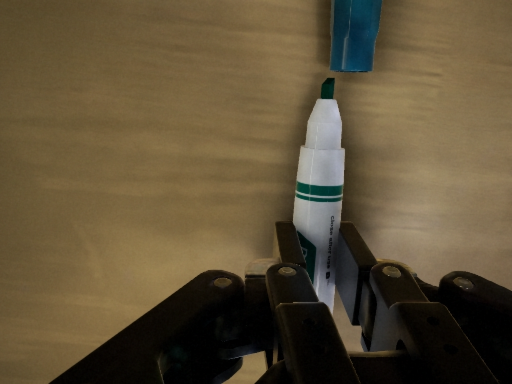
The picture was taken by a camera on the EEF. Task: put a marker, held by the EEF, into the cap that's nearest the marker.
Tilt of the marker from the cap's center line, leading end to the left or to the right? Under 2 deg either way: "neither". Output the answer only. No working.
neither
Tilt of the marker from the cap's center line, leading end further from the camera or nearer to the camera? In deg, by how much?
1.3 deg further
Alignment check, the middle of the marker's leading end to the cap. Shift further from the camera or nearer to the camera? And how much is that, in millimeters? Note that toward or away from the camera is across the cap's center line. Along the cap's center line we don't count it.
Can't tell exactly from this view: somewhere between 8.0 mm nearer and 20.0 mm further. A closer look or another angle would help.
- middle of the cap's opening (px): [350, 71]
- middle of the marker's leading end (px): [329, 77]
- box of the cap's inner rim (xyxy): [331, 70, 370, 72]
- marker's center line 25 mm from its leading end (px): [323, 148]
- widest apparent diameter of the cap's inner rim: 39 px
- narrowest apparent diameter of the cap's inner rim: 2 px
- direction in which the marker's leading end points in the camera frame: [0.05, -0.98, -0.20]
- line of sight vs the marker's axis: 87.0 deg
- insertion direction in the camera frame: [0.03, -0.97, -0.22]
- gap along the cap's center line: 2.1 mm
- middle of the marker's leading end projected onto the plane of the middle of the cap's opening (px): [330, 71]
